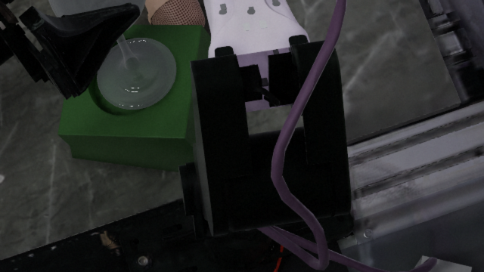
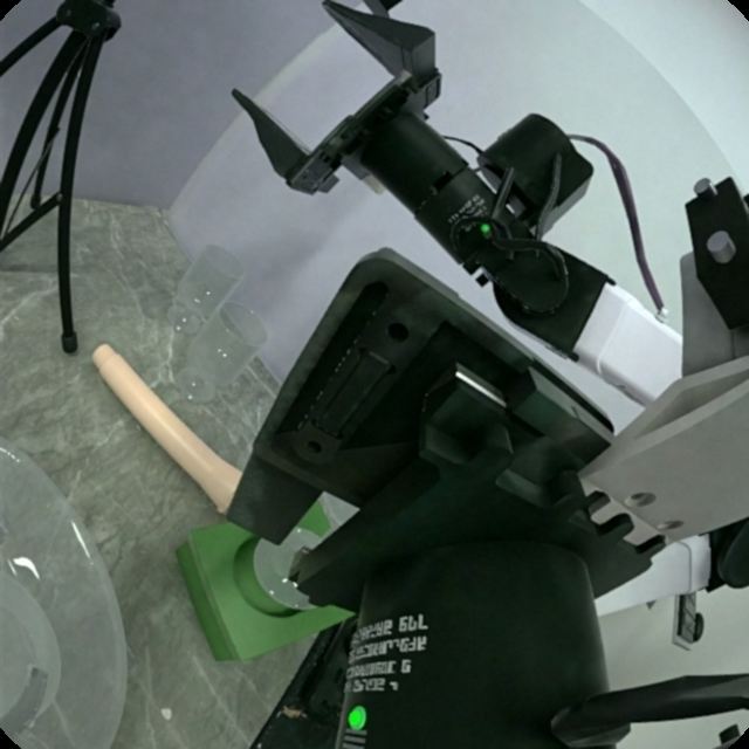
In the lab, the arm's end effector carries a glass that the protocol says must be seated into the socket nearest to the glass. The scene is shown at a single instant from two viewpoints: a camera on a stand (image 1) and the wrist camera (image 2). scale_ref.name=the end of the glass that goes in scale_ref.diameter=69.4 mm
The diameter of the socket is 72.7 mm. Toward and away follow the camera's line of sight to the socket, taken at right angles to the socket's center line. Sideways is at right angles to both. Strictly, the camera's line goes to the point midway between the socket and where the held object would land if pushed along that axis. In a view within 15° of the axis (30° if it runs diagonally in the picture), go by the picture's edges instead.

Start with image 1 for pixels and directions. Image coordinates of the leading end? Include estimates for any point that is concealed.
(137, 74)
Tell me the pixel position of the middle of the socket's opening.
(127, 76)
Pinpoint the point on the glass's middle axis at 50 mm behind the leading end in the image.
(123, 45)
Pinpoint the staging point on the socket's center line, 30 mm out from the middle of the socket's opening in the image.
(115, 63)
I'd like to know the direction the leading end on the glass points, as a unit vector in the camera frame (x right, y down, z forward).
[0.17, 0.45, 0.88]
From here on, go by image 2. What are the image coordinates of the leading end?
(296, 567)
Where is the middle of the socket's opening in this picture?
(278, 572)
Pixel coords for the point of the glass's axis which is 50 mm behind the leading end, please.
(323, 542)
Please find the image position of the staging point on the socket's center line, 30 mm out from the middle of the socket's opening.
(290, 564)
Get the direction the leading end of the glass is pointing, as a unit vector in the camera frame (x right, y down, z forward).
[-0.51, 0.72, 0.48]
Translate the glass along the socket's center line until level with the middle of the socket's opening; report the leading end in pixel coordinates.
(293, 569)
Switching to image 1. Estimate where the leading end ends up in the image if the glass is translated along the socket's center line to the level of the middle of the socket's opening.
(140, 78)
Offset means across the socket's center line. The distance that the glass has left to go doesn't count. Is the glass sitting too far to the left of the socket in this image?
No
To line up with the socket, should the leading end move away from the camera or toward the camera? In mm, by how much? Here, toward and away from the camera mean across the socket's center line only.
away, 10 mm
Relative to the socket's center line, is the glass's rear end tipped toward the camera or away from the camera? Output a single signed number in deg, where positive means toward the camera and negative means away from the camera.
-1
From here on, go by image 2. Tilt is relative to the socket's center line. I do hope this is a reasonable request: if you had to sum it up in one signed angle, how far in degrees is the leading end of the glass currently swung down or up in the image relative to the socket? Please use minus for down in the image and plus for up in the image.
-8°
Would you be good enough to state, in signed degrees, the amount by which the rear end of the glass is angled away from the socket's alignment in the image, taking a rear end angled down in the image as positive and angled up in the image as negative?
-8°
